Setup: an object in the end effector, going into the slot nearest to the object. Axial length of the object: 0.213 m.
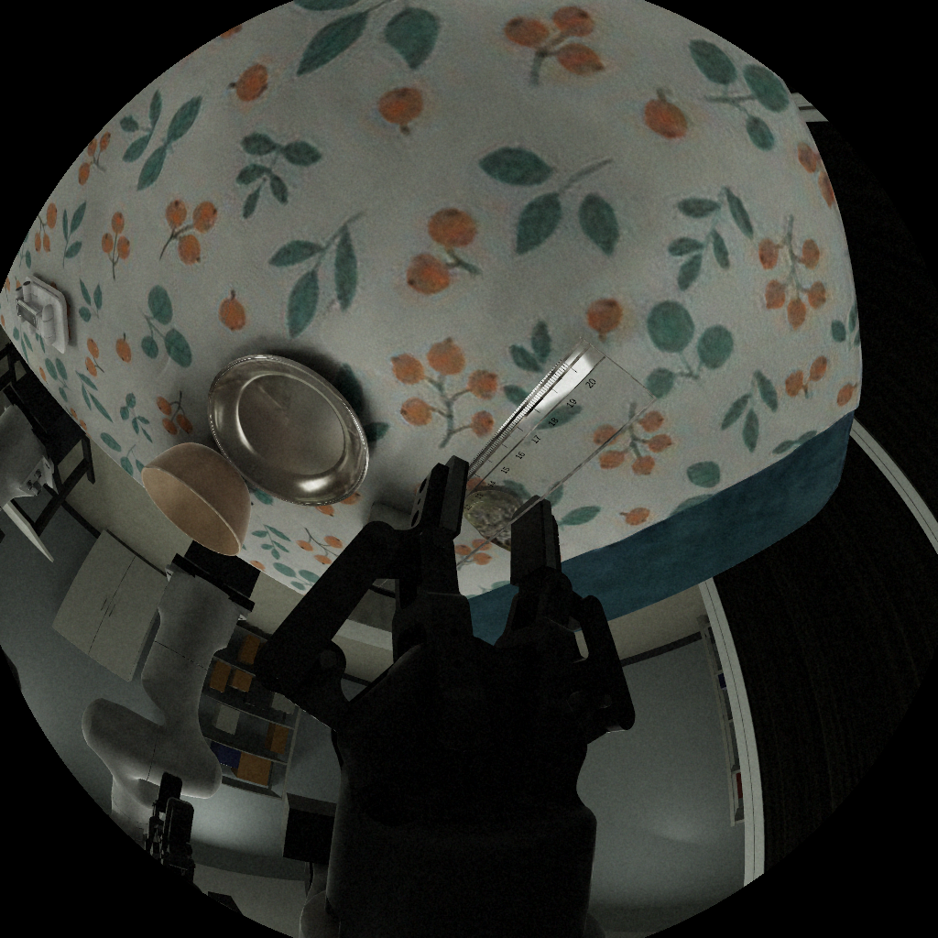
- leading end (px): [390, 591]
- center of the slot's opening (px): [388, 593]
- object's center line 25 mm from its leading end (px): [401, 580]
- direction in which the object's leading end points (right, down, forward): [-0.50, 0.57, 0.65]
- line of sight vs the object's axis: 26°
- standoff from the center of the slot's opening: 4.2 mm
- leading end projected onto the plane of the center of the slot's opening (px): [388, 593]
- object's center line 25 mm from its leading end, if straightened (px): [400, 577]
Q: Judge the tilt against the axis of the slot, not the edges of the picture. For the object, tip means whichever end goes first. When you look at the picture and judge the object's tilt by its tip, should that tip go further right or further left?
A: The tip should go further right.
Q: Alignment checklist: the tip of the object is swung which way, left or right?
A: left
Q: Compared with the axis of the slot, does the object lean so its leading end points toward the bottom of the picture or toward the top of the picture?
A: up
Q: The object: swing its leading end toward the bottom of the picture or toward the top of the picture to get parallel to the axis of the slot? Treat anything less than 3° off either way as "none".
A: down
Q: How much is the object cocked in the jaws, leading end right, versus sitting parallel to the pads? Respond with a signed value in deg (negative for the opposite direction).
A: 0
